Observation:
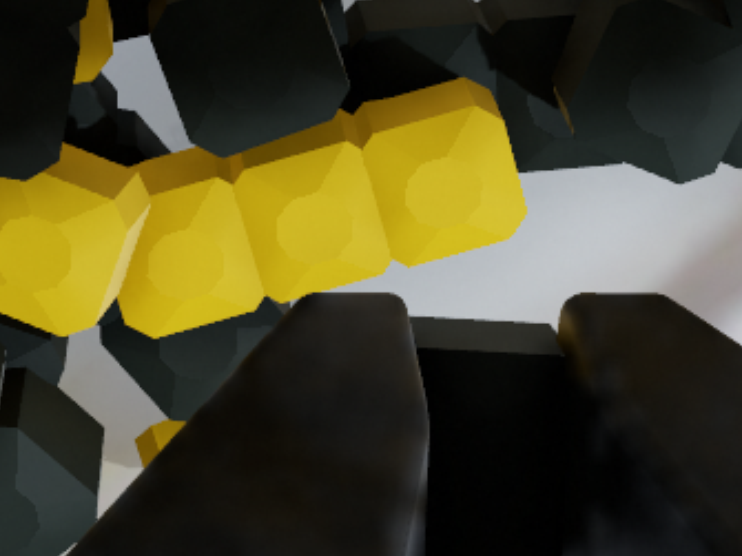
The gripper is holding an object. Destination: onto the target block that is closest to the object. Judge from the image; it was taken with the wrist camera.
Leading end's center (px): (470,421)
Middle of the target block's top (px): (316,228)
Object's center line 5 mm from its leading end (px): (481,450)
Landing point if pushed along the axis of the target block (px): (398,196)
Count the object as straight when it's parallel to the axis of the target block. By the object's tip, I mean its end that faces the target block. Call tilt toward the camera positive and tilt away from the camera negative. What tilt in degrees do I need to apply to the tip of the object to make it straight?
+11°
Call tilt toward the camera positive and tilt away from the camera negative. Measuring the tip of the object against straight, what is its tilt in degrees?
-11°
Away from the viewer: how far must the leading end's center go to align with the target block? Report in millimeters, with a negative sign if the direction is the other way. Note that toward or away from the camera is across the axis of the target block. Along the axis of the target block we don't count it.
0.5
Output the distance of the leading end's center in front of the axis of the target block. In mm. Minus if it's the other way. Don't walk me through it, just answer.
0.5
